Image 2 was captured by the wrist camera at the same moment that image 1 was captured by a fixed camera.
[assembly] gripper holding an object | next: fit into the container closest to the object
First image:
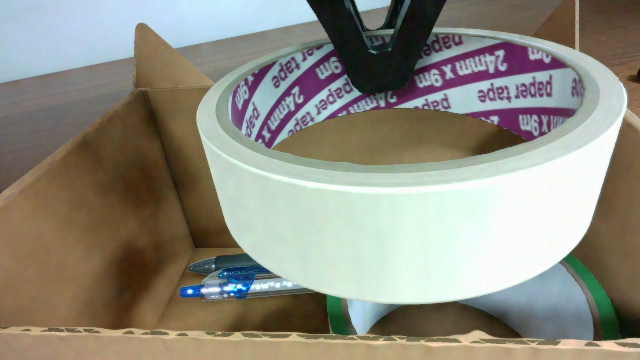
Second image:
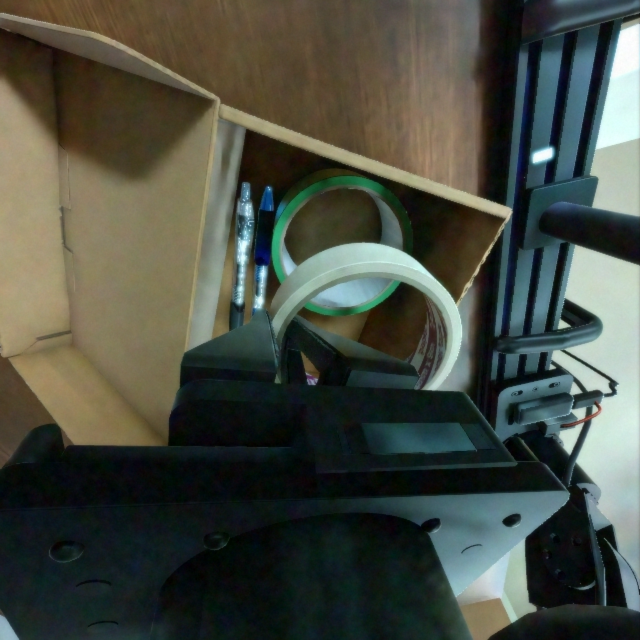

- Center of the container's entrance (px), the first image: (326,156)
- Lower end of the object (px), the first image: (393,169)
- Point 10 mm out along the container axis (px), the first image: (323,127)
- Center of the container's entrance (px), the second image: (314,346)
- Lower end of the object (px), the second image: (354,327)
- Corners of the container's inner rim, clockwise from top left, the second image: (217,117), (503,216), (364,464), (175,443)
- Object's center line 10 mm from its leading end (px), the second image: (358,338)
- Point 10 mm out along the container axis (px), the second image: (316,357)
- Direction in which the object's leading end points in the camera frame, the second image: [-0.09, -0.51, 0.86]
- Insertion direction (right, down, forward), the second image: [-0.10, -0.49, 0.86]
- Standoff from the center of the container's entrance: 4.7 mm
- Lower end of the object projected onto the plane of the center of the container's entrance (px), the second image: (352,323)
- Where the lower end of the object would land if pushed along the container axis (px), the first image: (393,184)
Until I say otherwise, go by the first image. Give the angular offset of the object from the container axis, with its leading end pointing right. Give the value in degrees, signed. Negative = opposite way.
+1
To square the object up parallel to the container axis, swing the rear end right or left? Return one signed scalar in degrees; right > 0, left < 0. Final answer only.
+1
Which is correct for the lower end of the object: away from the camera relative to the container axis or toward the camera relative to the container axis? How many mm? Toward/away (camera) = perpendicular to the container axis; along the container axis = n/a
16.6 mm toward
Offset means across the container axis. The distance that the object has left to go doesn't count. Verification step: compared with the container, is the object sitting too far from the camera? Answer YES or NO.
NO
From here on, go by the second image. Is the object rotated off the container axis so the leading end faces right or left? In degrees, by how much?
1° right
